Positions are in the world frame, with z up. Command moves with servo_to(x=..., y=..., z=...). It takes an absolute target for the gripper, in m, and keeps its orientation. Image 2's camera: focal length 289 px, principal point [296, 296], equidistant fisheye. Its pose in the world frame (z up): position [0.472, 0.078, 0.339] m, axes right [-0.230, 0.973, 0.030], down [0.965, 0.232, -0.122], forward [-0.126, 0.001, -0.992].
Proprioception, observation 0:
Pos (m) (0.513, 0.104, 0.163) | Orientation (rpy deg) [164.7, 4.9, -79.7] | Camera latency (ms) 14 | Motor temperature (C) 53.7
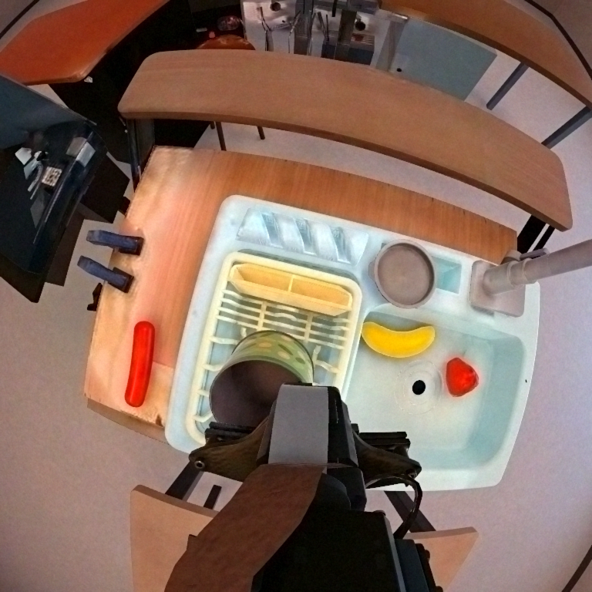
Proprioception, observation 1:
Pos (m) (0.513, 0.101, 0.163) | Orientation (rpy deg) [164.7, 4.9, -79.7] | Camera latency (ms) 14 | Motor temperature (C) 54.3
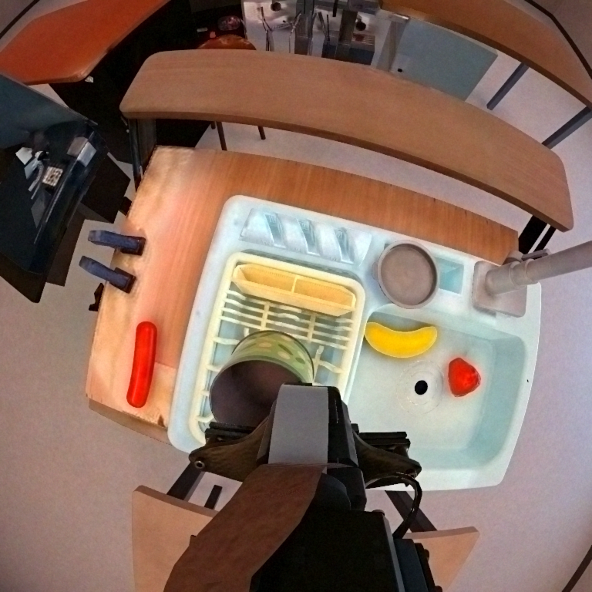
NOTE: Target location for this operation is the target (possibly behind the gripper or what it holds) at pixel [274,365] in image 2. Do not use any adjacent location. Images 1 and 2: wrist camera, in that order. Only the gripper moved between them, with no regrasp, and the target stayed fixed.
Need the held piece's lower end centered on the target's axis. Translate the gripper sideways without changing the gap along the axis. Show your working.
Now at (0.513, 0.101, 0.163)
Move by (-0.001, 0.002, 0.000)
x: 0.513 - 0.001 = 0.512
y: 0.101 + 0.002 = 0.103
z: 0.163 + 0.000 = 0.163
So: servo_to(x=0.512, y=0.103, z=0.163)
